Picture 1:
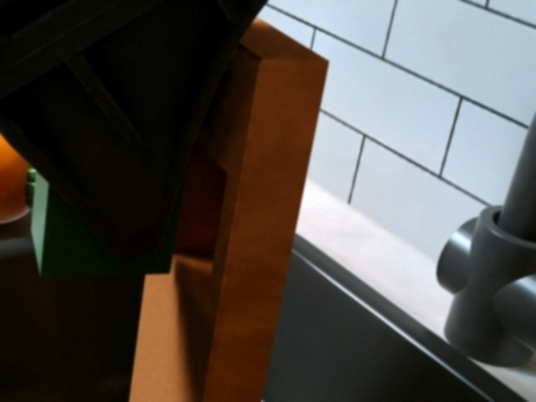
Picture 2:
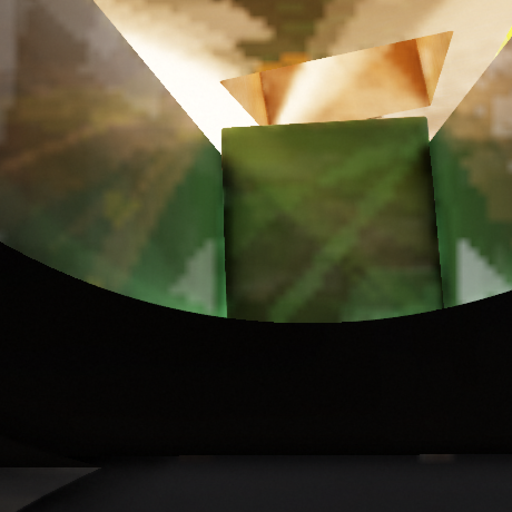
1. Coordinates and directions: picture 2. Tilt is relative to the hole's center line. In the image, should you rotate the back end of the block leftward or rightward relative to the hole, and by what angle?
Rightward, 7°

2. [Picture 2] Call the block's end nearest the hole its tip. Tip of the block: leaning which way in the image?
Right

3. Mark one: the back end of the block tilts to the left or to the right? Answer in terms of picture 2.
left

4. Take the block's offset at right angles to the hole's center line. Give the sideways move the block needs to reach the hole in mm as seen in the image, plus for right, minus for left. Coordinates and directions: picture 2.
+4.7 mm

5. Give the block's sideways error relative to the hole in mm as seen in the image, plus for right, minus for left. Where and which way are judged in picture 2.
-4.7 mm

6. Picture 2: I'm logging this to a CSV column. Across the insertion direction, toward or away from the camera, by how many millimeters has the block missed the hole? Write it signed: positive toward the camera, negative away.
4.0

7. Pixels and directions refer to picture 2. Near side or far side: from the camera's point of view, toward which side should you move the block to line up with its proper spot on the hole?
Far side
